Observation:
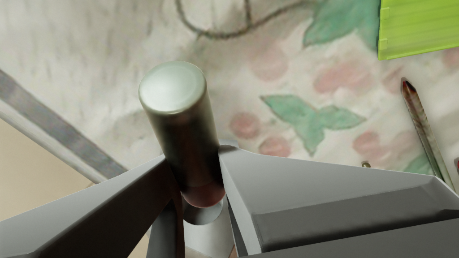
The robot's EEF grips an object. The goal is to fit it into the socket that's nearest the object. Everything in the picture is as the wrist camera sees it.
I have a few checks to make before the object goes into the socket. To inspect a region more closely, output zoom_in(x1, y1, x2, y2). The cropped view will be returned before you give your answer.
zoom_in(110, 28, 340, 258)
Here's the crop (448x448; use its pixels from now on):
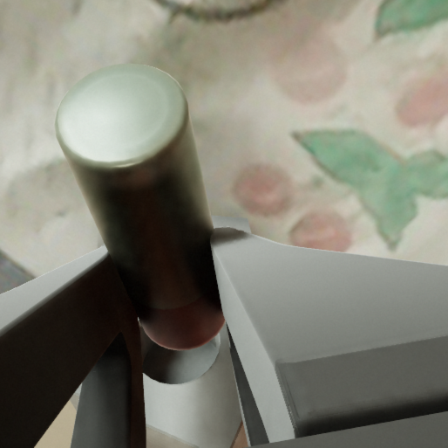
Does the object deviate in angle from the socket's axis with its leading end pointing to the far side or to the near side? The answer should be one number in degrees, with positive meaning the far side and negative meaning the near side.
-1
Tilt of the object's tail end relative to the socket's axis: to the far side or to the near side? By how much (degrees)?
1° to the far side
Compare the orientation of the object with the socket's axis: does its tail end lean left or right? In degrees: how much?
3° left
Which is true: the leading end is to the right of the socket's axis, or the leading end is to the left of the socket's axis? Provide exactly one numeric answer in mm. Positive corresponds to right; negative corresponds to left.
3
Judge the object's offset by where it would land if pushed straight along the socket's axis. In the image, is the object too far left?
No
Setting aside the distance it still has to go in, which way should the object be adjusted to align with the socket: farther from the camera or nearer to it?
Farther
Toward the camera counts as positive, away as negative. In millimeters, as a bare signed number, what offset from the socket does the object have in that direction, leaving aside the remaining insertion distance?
2
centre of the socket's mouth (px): (175, 340)
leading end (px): (185, 312)
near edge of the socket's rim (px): (184, 383)
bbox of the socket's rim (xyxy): [131, 300, 220, 384]
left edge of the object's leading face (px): (144, 323)
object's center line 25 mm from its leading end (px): (159, 232)
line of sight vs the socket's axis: 23°
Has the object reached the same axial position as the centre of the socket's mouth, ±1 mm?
no
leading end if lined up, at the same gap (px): (167, 306)
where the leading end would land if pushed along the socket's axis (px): (191, 346)
